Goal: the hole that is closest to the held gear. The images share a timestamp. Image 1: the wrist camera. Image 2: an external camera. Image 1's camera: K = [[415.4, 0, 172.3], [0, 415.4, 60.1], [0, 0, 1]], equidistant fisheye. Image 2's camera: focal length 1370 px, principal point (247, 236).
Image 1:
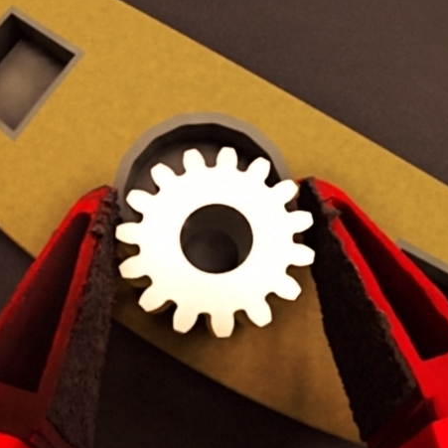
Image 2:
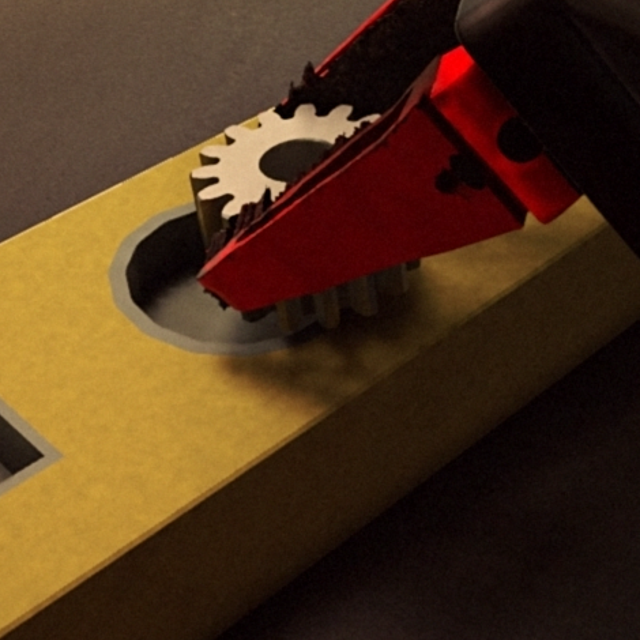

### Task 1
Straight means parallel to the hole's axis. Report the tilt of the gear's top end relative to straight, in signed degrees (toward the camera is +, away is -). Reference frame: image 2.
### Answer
-2°
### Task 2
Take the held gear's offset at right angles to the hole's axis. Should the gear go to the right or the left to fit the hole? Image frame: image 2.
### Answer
It should go to the left.
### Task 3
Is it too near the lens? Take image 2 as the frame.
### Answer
Yes
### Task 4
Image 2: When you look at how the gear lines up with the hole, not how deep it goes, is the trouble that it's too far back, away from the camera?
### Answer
No
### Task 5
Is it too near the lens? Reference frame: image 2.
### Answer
Yes
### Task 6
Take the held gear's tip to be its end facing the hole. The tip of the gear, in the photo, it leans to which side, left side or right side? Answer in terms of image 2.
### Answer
right
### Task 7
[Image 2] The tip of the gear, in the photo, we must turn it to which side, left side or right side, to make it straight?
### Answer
left
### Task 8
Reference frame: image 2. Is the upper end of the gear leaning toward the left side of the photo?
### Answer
Yes
